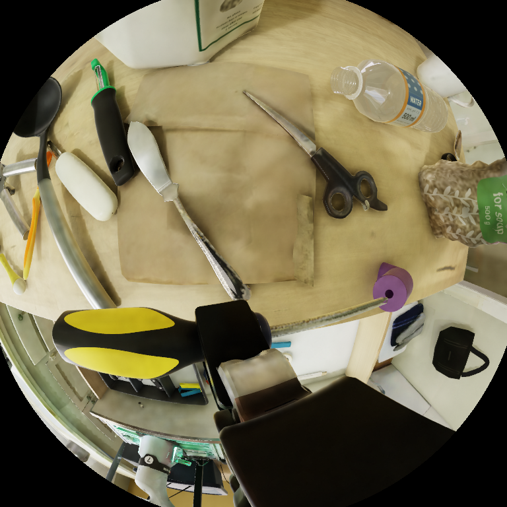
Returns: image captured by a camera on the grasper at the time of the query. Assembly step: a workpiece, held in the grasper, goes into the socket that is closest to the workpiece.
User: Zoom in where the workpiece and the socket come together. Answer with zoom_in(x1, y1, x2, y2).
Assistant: zoom_in(330, 240, 430, 340)
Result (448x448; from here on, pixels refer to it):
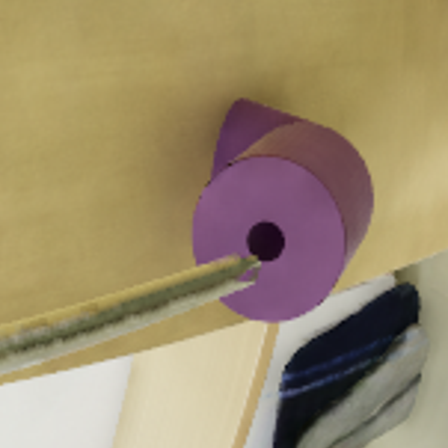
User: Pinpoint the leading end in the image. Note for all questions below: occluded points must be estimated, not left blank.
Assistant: x=256, y=264
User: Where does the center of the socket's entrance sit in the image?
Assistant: x=265, y=241
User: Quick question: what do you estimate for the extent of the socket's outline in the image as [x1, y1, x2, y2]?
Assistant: [247, 221, 284, 261]
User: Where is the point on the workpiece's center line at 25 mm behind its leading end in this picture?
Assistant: x=178, y=293
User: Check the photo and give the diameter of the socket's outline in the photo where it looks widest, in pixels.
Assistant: 41 px
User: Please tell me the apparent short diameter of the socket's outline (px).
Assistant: 37 px
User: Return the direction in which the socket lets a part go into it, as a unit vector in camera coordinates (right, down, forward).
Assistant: [0.85, -0.15, 0.51]
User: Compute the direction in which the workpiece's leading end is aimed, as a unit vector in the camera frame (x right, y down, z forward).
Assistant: [0.94, -0.01, 0.34]
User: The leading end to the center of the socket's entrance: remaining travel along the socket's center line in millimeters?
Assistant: 19.5 mm
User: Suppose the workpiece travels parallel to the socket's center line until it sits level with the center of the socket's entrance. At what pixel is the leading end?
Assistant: x=287, y=229
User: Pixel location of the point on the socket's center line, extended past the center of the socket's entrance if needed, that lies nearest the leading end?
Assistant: x=232, y=276
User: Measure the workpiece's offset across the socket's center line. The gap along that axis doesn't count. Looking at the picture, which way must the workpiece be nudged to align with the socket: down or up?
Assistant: Down
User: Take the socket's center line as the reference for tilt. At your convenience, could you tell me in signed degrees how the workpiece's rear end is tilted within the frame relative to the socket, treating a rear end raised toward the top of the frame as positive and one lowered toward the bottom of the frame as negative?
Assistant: +5°
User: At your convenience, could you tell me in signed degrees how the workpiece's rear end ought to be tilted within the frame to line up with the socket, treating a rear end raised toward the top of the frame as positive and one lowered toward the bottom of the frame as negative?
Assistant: -5°
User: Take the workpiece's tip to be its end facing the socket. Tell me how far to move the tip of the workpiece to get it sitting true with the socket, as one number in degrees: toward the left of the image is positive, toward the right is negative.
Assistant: 13°
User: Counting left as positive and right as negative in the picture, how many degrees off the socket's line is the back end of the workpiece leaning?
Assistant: 13°
